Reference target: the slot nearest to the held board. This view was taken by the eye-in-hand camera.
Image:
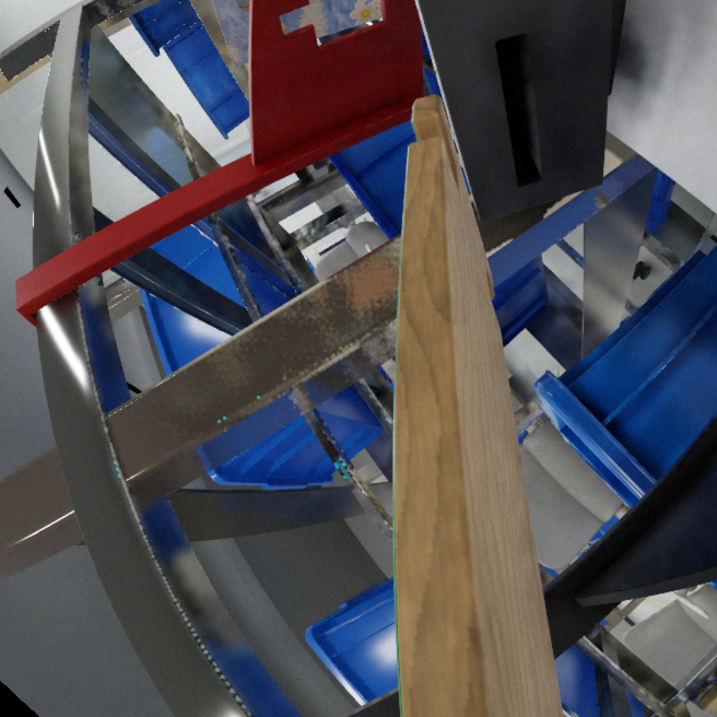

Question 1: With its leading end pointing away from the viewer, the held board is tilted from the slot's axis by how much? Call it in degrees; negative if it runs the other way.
18

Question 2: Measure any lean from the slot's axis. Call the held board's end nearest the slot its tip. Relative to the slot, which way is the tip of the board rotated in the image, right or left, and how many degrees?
Right, 4 degrees

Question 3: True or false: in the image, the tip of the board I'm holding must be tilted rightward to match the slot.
False

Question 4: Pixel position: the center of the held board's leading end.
[456, 197]

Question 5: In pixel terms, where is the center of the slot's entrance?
[522, 121]

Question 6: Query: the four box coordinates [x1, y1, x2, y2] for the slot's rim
[494, 32, 542, 187]

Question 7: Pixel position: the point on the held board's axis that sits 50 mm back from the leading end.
[467, 321]

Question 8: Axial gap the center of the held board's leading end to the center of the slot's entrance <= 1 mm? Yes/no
No

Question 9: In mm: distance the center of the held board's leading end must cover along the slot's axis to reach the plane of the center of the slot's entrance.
26 mm

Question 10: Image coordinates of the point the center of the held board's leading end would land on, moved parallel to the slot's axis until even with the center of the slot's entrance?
[439, 139]

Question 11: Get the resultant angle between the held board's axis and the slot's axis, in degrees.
19°
